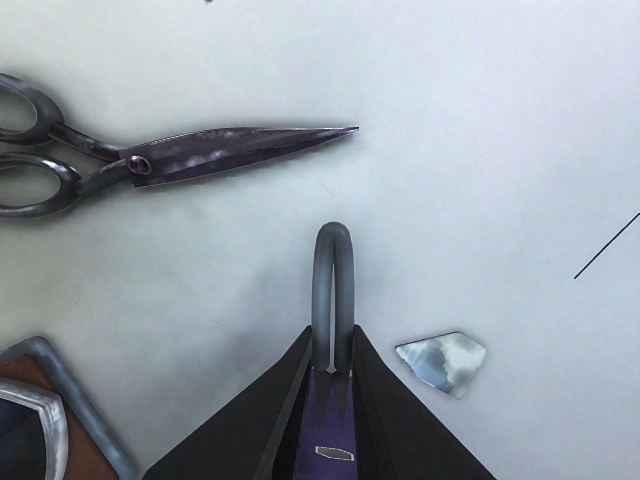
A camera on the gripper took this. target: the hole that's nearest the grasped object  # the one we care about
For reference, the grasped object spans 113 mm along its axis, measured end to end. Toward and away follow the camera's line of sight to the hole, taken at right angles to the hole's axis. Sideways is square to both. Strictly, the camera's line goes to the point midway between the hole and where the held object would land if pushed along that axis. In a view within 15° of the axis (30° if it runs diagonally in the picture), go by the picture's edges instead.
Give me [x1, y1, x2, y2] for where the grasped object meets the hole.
[280, 340, 420, 480]
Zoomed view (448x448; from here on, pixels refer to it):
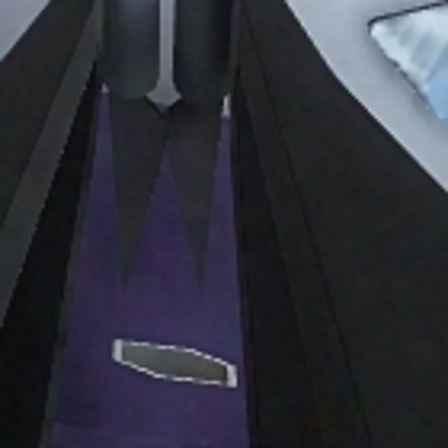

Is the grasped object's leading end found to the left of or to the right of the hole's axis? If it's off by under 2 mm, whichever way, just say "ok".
left

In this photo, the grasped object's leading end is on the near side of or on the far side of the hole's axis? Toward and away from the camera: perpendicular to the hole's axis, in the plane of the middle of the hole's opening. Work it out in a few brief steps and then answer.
Leading end at (162, 294), hole at (175, 362)
Gap along the axis ≈ 4.7 mm
Pushed straight in, it lands at (155, 315)
Its miss has a component of 28.2 px to the far side
Scale that way ≈ 6.18 px/mm
Offset = 28.2 / 6.18 = 4.6 mm
Final answer: far side

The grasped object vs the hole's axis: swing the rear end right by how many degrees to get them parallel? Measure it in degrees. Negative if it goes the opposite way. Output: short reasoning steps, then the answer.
Leading end at (162, 294)
50 mm back along its center line: (166, 31)
If it were straight, that would be at (251, 41)
The difference has a component of 80.9 px left
At about 6.89 px/mm, that's 80.9 / 6.89 = 11.7 mm
Its rear end leans asin(11.7 / 50) = 14° that way, so its leading end points right
Final answer: +14

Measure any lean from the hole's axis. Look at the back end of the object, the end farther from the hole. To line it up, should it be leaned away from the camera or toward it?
Away

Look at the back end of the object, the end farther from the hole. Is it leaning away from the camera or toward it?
Toward it

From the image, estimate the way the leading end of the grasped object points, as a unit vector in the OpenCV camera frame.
[0.00, 0.98, 0.21]

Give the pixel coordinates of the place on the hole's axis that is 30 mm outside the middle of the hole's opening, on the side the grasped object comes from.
(229, 213)

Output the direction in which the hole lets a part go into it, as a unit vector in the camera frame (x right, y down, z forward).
[-0.26, 0.95, 0.20]
